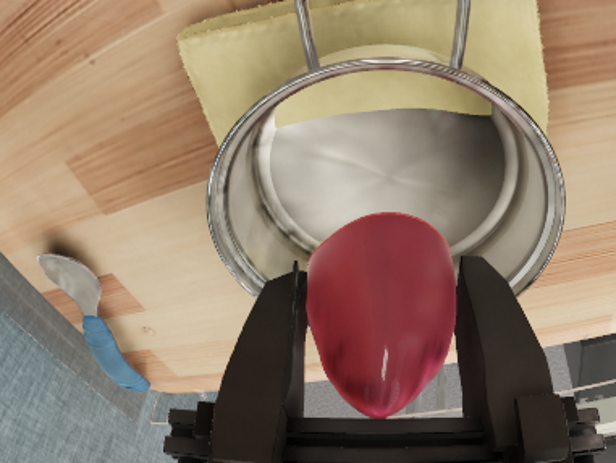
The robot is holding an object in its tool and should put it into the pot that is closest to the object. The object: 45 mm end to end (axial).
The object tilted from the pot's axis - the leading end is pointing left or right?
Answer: left
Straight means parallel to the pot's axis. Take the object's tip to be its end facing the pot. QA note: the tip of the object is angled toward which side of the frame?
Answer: Left
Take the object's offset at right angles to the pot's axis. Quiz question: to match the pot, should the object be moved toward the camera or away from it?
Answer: Toward it
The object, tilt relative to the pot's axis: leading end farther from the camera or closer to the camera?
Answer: closer
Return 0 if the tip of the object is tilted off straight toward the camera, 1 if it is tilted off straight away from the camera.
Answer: 0
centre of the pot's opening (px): (383, 235)
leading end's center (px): (382, 265)
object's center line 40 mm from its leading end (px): (386, 402)
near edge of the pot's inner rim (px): (388, 62)
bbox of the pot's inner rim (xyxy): [211, 64, 559, 339]
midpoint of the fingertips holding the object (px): (381, 291)
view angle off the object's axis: 53 deg
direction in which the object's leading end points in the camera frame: [0.01, -0.80, 0.60]
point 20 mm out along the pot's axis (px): (381, 291)
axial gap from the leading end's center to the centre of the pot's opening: 3.9 mm
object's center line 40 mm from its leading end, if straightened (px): (376, 393)
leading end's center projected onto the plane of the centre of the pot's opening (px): (382, 255)
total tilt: 8 deg
